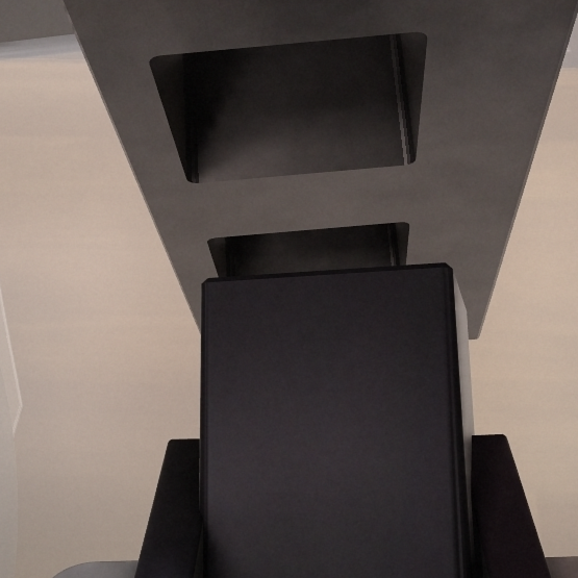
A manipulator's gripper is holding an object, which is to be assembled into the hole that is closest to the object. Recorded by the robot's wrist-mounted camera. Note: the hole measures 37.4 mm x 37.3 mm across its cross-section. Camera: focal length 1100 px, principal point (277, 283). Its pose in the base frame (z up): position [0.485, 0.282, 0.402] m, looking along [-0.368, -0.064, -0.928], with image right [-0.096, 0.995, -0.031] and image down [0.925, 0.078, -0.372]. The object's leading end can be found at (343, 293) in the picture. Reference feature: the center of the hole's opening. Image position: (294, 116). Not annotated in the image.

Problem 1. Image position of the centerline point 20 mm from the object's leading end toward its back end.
(347, 431)

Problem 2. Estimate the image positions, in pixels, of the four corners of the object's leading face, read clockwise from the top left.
(198, 276), (451, 259), (466, 307), (258, 319)

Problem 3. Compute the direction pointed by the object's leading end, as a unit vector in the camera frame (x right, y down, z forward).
[-0.02, -0.98, 0.21]

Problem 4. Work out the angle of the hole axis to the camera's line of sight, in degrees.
60°

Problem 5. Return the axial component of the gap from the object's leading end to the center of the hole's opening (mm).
25.7 mm

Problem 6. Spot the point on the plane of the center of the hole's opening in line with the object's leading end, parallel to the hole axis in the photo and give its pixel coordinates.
(329, 139)

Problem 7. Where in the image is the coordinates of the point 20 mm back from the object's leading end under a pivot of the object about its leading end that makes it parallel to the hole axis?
(355, 427)

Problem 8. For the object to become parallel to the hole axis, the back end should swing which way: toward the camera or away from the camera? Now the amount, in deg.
toward, 10°

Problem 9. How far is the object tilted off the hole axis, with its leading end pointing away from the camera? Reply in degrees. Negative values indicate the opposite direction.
-10

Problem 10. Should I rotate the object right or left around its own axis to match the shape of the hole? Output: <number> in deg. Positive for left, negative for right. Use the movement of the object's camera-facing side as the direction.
-9

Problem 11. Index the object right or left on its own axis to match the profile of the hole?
right

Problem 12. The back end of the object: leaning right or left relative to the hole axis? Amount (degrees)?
left, 3°

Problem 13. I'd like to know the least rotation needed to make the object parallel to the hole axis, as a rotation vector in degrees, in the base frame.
[2, -10, 3]

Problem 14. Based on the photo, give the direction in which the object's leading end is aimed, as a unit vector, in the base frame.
[-0.98, -0.11, 0.17]

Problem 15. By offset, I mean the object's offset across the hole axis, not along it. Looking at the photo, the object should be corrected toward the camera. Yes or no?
Yes

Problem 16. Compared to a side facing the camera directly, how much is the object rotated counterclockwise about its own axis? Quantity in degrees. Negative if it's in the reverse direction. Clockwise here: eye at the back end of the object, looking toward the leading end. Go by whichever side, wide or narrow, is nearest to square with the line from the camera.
9

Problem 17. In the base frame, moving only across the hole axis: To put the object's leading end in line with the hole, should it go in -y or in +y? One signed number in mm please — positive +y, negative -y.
-5.2

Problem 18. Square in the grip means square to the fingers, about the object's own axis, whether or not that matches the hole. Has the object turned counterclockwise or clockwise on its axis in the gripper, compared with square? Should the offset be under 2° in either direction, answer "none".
counterclockwise
